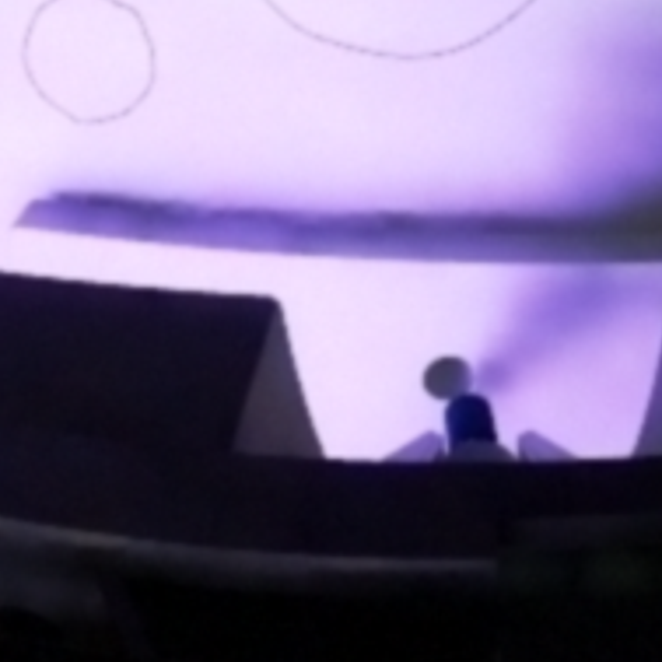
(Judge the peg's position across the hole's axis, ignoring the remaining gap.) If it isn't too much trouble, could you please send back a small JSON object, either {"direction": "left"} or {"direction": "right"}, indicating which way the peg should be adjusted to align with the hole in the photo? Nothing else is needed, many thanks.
{"direction": "left"}
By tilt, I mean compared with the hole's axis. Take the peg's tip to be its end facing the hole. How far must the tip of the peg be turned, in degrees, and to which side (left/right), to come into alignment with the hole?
4 degrees, left
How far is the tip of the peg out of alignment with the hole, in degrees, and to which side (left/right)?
4 degrees, right
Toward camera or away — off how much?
3.3 mm away from the camera.
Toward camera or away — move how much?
3.3 mm toward the camera.
